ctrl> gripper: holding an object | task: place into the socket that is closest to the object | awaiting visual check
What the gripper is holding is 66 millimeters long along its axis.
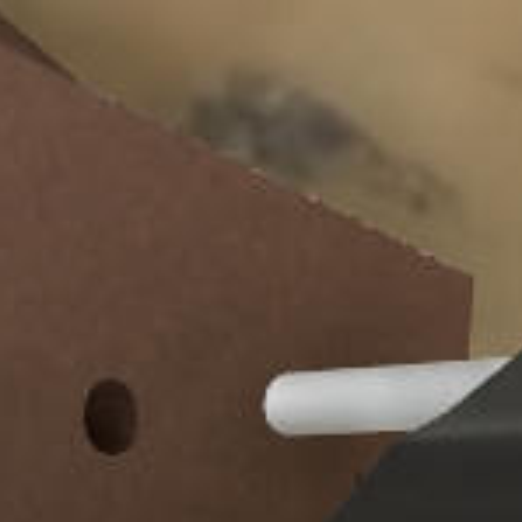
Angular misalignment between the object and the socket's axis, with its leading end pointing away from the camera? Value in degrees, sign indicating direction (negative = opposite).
+2

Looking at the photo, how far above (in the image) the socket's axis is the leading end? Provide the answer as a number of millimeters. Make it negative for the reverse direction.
-0.5

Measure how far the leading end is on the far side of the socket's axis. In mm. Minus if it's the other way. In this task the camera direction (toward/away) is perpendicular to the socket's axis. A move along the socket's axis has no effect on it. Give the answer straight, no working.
+2.8

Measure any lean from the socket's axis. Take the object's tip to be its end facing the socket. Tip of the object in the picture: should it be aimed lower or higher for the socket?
lower

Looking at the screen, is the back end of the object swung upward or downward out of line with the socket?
downward
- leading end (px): (283, 404)
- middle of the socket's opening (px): (111, 417)
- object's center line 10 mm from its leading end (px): (379, 398)
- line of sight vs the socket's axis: 44 degrees
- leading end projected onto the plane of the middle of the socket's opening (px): (136, 420)
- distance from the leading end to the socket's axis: 2.9 mm
